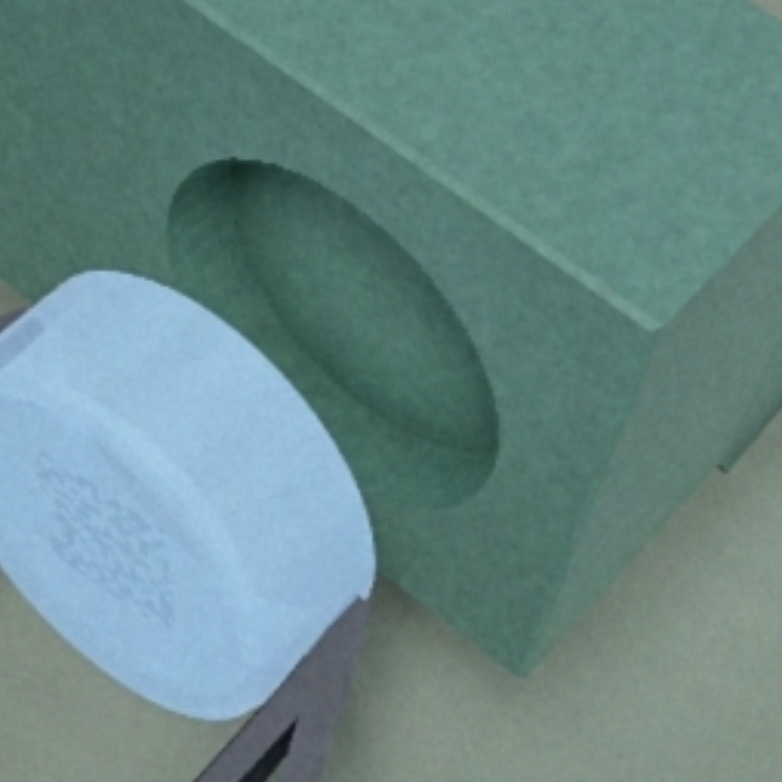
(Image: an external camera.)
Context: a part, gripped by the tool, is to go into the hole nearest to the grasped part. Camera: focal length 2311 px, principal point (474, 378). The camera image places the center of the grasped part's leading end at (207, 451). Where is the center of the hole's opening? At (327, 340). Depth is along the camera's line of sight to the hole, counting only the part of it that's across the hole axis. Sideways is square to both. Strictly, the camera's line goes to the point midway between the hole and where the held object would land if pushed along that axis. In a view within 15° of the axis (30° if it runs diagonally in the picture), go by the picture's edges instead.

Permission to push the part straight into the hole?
Yes. It's lined up and straight, so push it straight in.
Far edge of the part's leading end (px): (137, 514)
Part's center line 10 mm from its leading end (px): (114, 533)
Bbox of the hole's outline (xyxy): [167, 158, 499, 508]
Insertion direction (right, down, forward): [0.60, -0.59, 0.54]
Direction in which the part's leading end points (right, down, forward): [0.61, -0.57, 0.55]
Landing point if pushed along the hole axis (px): (327, 342)
